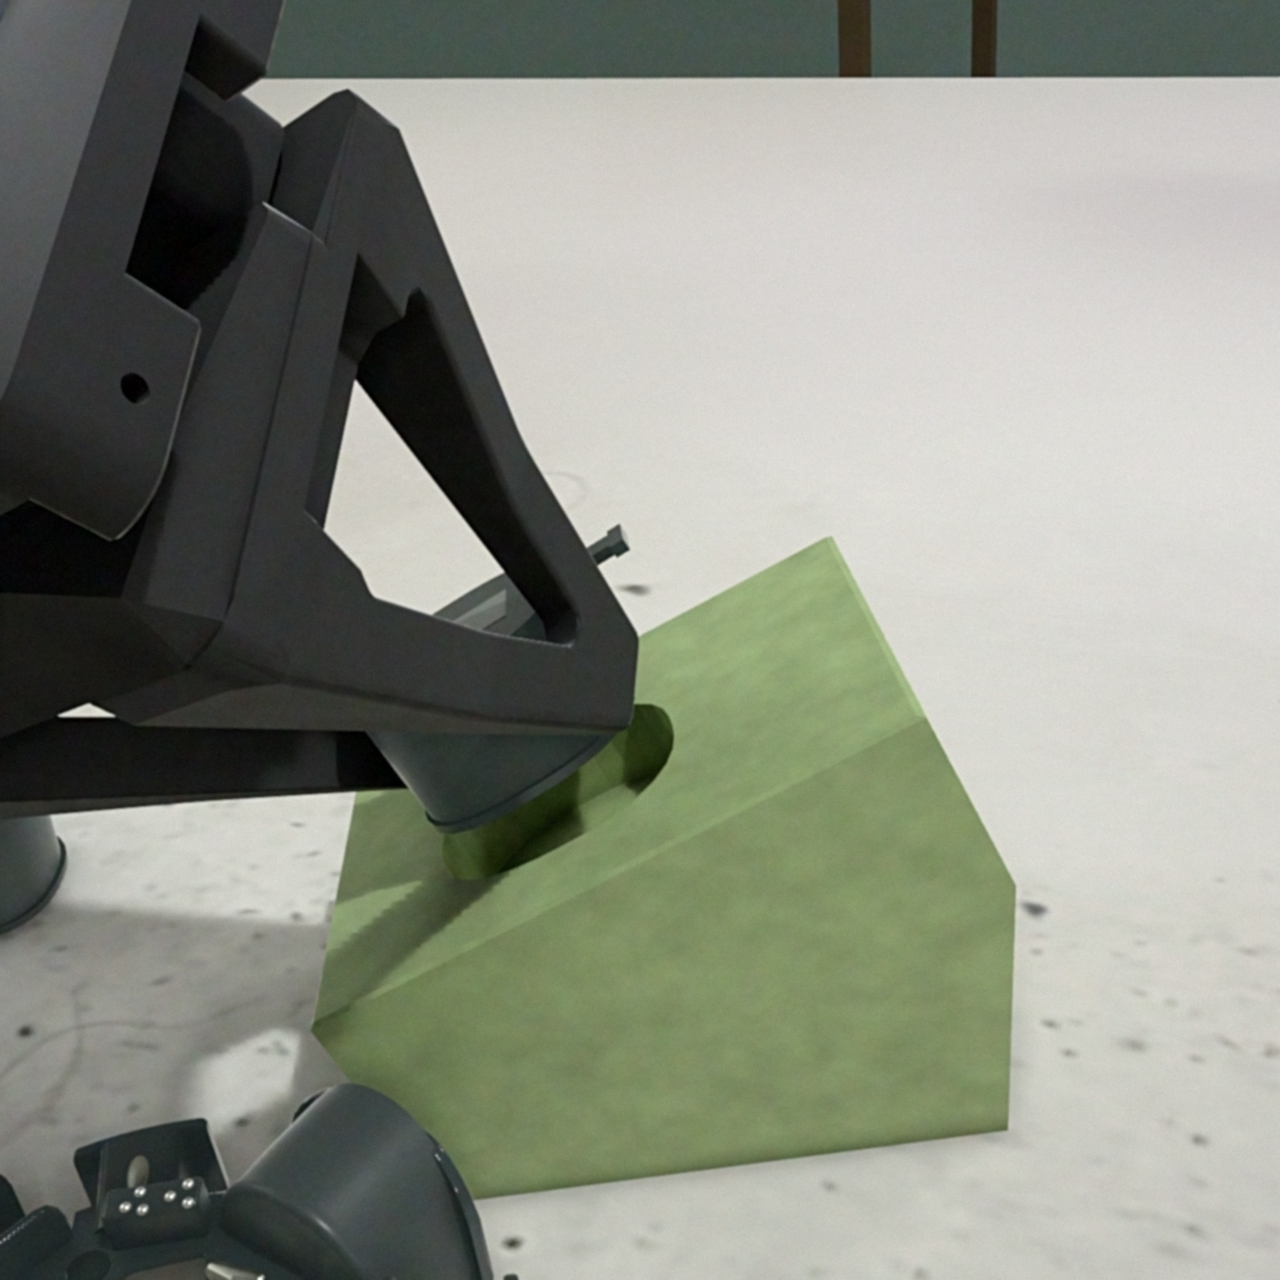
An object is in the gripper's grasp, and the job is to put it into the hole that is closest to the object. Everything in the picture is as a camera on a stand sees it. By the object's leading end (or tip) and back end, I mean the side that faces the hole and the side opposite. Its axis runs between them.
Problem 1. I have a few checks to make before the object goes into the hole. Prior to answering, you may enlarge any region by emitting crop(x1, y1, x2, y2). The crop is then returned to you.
crop(370, 570, 810, 1010)
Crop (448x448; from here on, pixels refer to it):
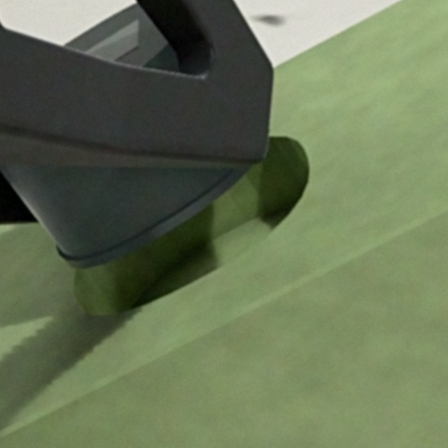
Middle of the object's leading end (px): (165, 185)
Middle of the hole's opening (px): (189, 221)
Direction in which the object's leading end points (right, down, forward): [0.52, 0.78, 0.35]
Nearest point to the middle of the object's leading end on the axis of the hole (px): (165, 184)
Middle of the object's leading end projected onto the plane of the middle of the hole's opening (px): (189, 222)
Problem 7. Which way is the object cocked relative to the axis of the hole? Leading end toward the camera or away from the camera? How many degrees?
Toward, 2°
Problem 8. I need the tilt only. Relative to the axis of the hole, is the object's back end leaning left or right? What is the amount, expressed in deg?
Left, 2°
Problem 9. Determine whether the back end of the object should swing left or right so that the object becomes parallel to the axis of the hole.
Right
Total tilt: 3°
